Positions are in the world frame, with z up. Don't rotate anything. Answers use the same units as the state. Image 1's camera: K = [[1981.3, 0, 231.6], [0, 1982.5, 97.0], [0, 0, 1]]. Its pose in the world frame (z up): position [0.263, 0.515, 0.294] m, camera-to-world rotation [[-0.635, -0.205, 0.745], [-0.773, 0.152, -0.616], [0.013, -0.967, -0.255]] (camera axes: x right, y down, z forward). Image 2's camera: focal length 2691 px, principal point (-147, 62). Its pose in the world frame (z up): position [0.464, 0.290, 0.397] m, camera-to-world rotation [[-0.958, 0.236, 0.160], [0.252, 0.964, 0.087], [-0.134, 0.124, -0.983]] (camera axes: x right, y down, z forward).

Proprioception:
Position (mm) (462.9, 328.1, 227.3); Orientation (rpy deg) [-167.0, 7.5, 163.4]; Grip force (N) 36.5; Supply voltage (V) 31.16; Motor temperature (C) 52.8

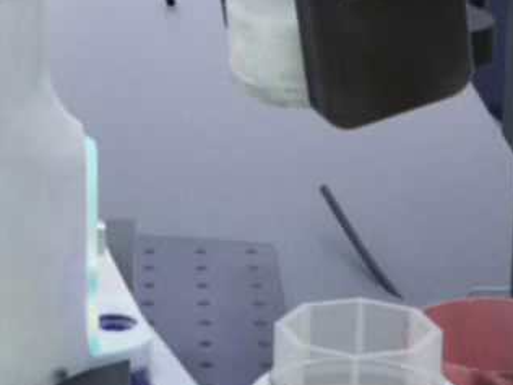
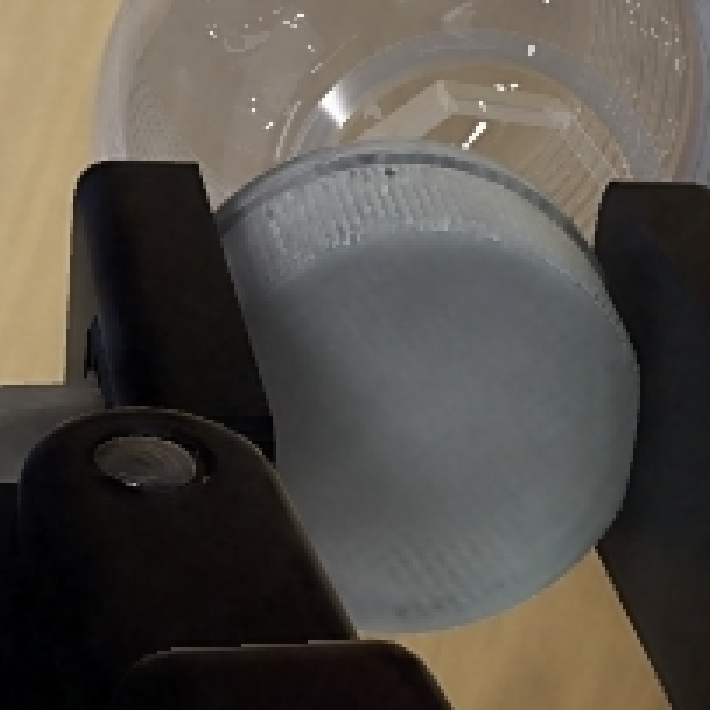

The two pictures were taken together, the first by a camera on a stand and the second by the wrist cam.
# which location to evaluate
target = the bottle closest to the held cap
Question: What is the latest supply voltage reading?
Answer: 31.16 V

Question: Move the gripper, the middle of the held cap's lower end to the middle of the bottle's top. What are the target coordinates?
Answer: (453.2, 330.7, 191.1)

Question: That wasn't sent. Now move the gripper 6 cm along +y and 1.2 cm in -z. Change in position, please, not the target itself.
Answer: (0.0, 60.0, -12.0)
